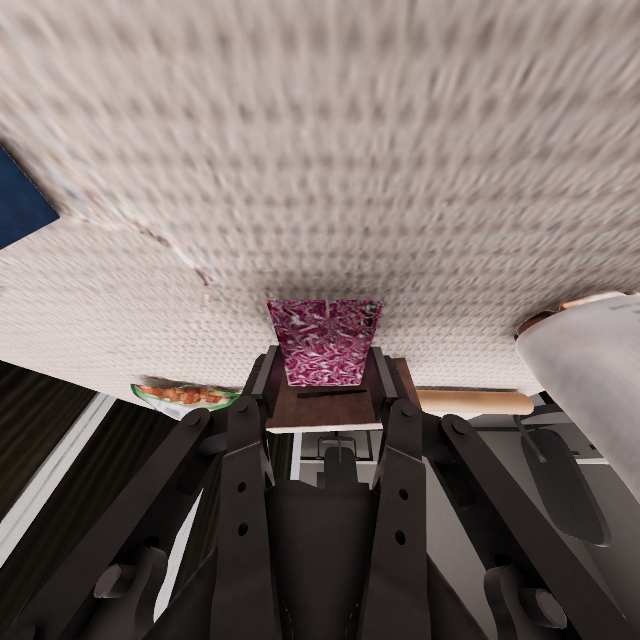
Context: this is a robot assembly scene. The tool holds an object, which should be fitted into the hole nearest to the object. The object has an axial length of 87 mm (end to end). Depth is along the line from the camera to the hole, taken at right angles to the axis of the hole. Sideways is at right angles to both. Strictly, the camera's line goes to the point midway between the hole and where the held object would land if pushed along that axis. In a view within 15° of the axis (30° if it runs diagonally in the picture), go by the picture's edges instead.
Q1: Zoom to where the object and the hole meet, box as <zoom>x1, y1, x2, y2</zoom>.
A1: <zoom>240, 270, 400, 430</zoom>
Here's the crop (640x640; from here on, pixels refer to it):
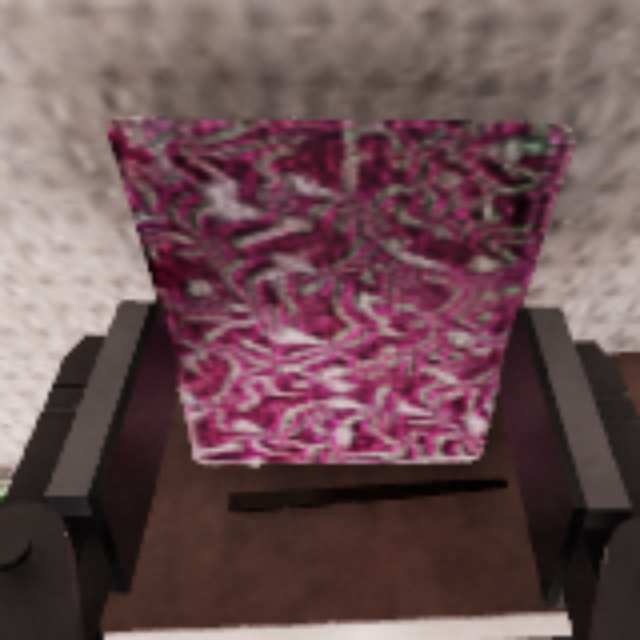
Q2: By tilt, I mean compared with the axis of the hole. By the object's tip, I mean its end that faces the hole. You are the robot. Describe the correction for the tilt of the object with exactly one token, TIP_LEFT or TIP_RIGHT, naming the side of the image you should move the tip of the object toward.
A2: TIP_RIGHT
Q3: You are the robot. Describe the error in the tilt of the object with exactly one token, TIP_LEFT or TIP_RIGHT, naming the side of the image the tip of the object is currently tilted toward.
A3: TIP_LEFT
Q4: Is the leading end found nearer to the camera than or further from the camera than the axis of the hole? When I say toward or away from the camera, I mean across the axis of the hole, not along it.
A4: further
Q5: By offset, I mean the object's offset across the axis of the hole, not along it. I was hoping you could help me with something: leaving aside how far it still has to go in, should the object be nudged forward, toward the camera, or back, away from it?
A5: forward
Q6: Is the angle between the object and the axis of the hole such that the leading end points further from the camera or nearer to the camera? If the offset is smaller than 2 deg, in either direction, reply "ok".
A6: nearer
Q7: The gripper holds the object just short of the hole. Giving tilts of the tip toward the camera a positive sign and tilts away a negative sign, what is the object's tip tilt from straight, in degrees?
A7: +3°
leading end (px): (337, 462)
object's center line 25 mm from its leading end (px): (337, 396)
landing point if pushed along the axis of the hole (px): (347, 484)
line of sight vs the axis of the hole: 18 deg
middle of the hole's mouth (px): (364, 495)
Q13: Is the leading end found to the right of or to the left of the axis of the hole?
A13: left
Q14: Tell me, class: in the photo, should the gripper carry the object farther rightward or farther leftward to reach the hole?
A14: It should carry it farther rightward.
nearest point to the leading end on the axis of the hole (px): (355, 474)
